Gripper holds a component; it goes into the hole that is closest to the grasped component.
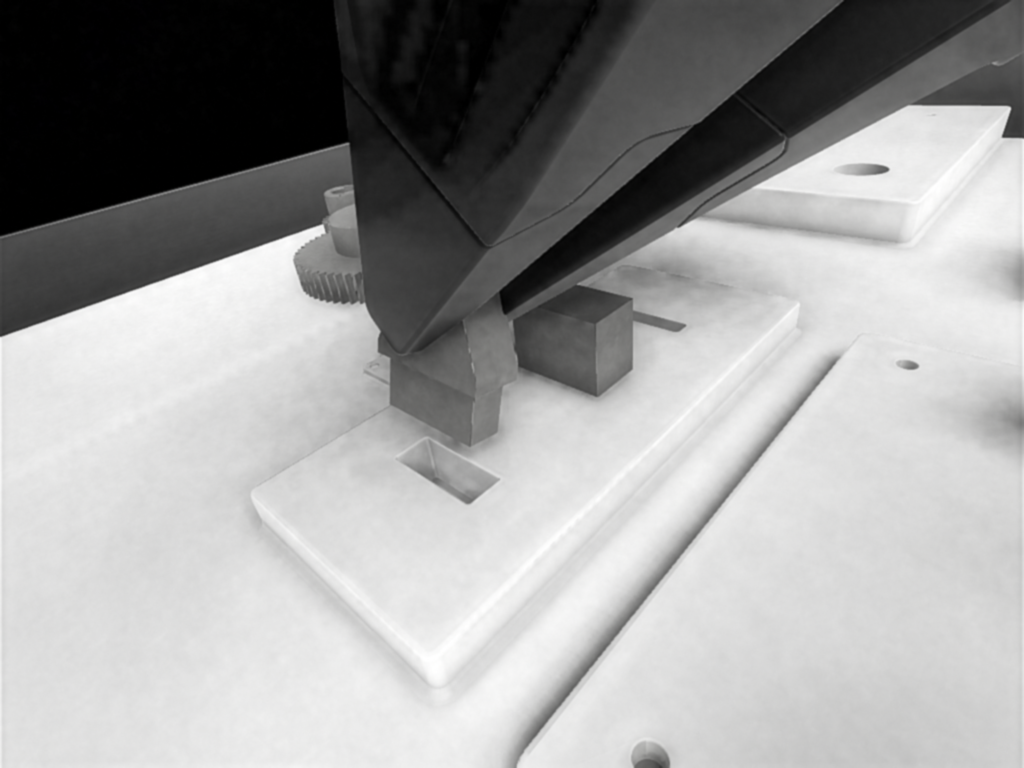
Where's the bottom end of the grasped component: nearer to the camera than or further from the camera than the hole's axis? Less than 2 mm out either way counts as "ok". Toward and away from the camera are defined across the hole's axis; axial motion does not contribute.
ok
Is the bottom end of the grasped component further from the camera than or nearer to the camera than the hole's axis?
further
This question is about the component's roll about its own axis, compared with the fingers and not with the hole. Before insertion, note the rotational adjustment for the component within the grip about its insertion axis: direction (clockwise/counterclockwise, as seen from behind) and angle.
Clockwise, 5.7°
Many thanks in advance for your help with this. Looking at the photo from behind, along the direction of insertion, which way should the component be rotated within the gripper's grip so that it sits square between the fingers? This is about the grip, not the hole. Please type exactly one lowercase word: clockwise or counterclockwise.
clockwise
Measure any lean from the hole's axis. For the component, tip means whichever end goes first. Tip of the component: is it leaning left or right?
Left.
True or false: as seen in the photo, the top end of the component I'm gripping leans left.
False
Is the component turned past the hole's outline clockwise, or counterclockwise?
counterclockwise
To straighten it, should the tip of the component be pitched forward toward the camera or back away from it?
The tip should be pitched back away from the camera.
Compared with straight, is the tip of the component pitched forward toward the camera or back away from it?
The tip is pitched forward toward the camera.
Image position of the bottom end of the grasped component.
[442, 417]
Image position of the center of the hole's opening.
[445, 467]
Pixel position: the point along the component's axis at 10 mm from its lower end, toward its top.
[445, 362]
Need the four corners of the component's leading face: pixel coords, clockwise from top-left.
[389, 403], [418, 392], [497, 432], [469, 447]
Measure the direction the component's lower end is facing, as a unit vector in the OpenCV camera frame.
[-0.11, 0.90, 0.42]
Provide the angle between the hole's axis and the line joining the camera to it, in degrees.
50.2
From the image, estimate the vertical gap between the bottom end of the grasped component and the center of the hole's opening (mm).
9.6
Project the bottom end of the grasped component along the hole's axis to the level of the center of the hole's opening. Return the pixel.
[451, 462]
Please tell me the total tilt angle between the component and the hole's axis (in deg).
14.9
